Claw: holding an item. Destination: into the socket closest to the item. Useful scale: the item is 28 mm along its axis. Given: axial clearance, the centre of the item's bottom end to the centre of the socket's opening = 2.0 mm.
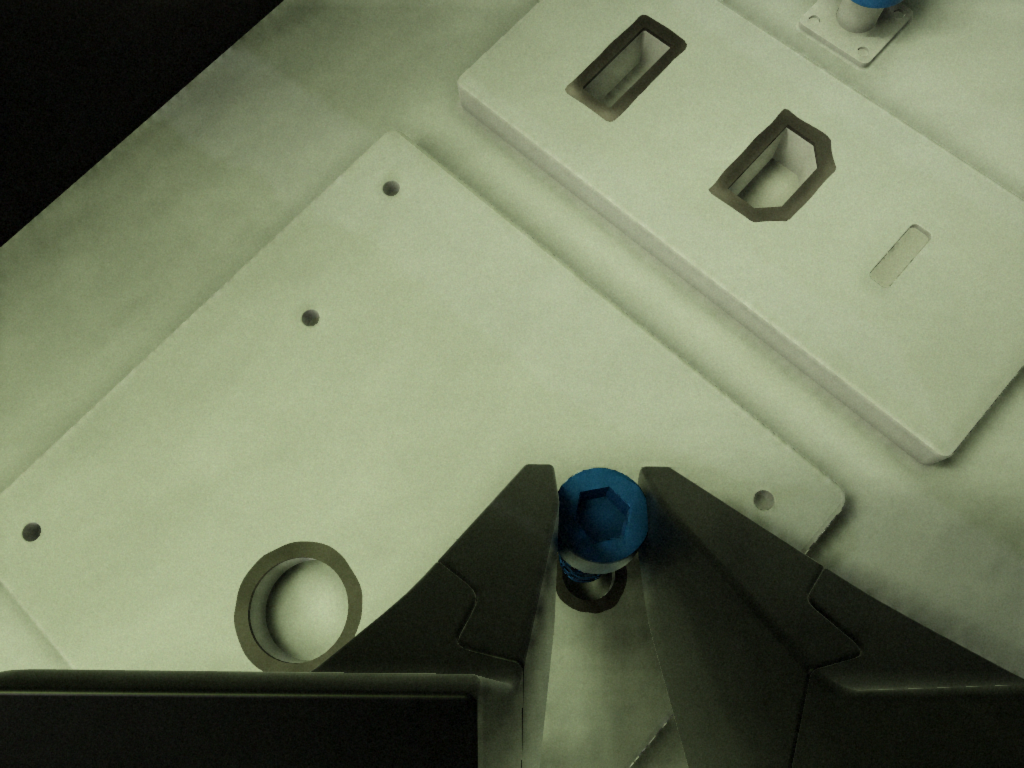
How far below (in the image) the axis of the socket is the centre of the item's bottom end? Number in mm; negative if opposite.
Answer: -2.4
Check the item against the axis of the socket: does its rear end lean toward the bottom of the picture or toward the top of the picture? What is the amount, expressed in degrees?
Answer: Up, 7.9°
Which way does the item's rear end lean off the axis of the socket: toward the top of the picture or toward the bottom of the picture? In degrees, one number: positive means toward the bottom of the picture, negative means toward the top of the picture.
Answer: -7.9
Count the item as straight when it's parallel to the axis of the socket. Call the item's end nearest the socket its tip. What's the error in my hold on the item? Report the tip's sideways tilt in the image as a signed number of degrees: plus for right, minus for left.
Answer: -3.8°
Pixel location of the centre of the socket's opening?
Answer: (588, 573)
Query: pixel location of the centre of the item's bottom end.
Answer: (583, 557)
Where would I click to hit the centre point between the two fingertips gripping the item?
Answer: (582, 500)
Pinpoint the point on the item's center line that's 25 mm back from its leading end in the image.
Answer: (599, 519)
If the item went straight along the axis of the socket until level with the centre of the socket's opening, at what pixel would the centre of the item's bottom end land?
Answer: (583, 557)
